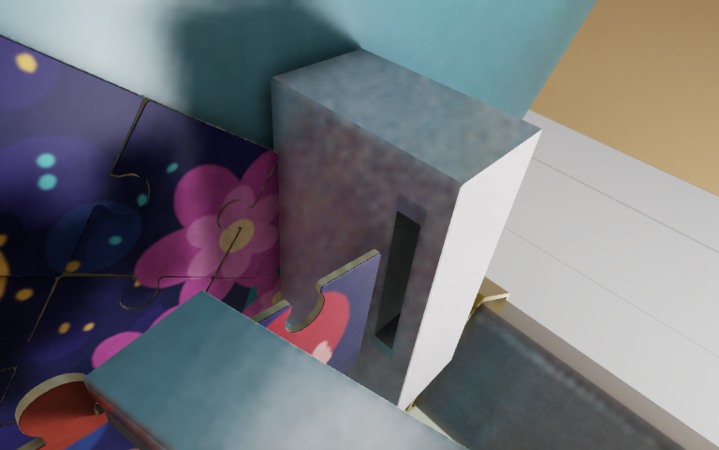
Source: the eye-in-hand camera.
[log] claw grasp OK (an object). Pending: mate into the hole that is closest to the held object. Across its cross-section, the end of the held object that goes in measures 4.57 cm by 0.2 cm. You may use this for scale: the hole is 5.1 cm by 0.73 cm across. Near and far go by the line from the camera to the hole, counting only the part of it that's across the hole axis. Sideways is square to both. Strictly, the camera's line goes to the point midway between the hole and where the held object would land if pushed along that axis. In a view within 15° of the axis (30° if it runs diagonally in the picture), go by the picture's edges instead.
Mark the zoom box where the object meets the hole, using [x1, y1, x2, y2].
[230, 180, 490, 440]
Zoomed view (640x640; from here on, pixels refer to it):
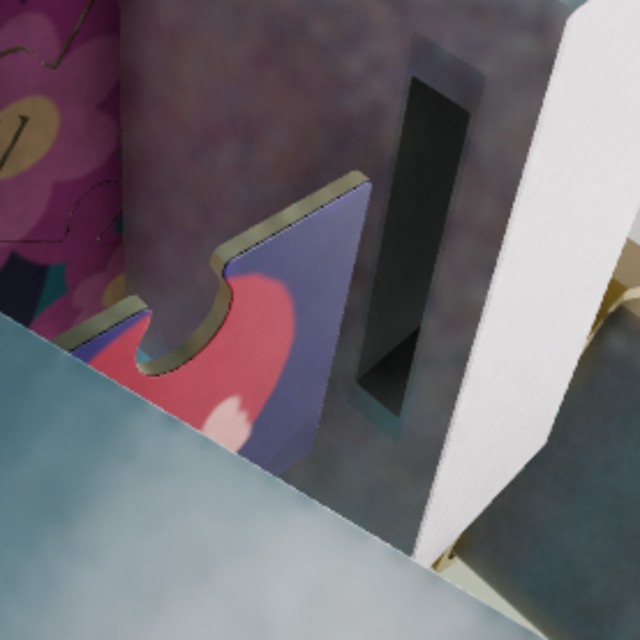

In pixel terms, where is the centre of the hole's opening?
[404, 267]

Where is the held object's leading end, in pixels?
[333, 324]

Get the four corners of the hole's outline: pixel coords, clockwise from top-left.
[412, 75], [471, 112], [399, 418], [355, 382]

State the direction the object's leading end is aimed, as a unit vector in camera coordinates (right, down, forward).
[0.73, -0.37, 0.58]

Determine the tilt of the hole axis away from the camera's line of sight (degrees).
56 degrees

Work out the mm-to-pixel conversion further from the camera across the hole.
5.1

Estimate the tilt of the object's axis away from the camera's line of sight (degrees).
59 degrees

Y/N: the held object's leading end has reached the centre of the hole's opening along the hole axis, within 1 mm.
No

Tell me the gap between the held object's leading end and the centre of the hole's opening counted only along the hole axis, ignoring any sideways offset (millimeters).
9.5 mm

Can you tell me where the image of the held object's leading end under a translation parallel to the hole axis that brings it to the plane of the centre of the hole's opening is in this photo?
[390, 278]

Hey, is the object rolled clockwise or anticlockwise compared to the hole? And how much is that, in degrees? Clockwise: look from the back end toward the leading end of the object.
Clockwise, 1 degree

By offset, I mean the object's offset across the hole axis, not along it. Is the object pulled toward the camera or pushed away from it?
pushed

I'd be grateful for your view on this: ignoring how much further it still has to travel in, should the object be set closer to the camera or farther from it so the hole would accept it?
closer

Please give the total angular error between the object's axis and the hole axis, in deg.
5 degrees
